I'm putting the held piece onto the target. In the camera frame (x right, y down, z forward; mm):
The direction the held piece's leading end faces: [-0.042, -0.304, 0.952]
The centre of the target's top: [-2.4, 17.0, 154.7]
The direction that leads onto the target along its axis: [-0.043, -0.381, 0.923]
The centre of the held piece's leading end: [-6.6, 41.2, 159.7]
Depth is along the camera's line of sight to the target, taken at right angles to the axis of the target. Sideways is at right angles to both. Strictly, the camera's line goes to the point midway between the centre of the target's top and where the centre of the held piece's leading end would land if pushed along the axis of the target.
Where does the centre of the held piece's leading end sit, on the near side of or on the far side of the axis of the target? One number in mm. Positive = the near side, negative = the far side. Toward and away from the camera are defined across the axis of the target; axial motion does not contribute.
-24.2
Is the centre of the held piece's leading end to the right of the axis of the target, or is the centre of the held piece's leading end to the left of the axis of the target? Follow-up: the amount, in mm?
4.7 mm left
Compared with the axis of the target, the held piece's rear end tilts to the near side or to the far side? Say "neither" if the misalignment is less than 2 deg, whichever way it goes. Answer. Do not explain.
near side
